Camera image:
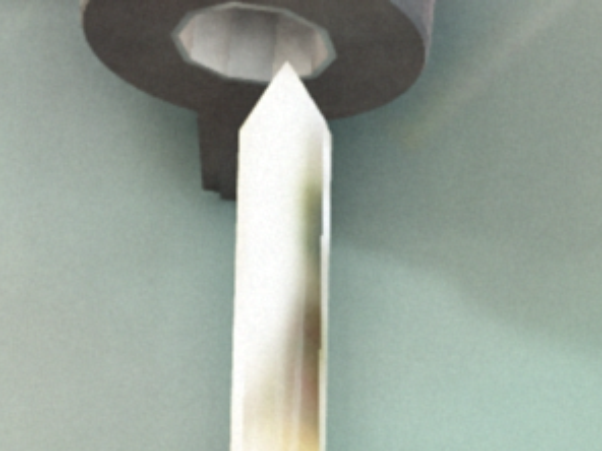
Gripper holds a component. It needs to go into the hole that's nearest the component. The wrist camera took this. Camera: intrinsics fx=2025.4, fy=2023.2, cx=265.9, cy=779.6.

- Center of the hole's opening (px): [253, 45]
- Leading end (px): [287, 60]
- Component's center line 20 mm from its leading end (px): [281, 359]
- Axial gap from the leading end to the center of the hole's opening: 2 mm
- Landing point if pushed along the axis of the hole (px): [289, 32]

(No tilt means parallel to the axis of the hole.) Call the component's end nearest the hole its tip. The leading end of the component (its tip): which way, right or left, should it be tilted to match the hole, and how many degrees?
Right, 4°

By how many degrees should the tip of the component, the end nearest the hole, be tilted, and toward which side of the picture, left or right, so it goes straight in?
4° to the right

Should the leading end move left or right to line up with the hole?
Left

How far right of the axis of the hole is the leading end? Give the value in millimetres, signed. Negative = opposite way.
+2

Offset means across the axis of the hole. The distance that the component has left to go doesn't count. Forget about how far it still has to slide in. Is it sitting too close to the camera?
Yes

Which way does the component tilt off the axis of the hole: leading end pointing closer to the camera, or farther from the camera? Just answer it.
Farther

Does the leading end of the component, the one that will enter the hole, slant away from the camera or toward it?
away
